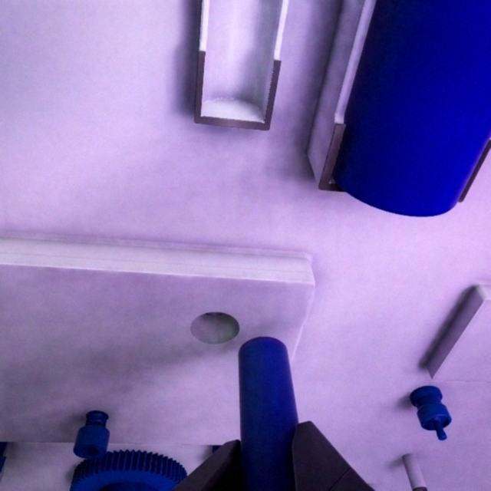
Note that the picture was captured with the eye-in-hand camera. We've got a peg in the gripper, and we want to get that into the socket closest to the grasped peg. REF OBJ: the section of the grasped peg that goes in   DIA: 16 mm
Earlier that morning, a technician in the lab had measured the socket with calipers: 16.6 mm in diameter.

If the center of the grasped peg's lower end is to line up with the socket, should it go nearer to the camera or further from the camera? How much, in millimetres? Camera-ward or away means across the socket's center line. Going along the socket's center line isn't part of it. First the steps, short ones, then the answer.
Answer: Leading end at (262, 353), socket at (214, 329)
Gap along the axis ≈ 12.6 mm
Pushed straight in, it lands at (259, 323)
Its miss has a component of 3.5 px nearer to the camera
Scale that way ≈ 1.92 px/mm
Offset = 3.5 / 1.92 = 1.8 mm
Final answer: 1.8 mm further

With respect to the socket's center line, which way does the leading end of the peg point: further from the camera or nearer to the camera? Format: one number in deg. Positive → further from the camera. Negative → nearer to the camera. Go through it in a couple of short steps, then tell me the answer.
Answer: Leading end at (262, 353)
30 mm back along its center line: (270, 438)
If it were straight, that would be at (271, 444)
The difference has a component of 6.0 px nearer to the camera
At about 1.87 px/mm, that's 6.0 / 1.87 = 3.2 mm
Its tail end leans asin(3.2 / 30) = 6° that way, so its leading end points further from the camera
Final answer: 6

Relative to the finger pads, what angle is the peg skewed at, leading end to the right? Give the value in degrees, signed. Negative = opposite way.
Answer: 0

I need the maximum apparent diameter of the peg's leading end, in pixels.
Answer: 50

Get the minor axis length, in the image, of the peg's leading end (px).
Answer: 35

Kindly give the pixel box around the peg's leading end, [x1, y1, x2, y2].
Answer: [238, 335, 287, 370]

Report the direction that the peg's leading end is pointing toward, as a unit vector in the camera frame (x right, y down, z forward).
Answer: [-0.03, -0.54, 0.84]

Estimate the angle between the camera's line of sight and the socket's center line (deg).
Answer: 50

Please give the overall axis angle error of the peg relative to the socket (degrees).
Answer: 6
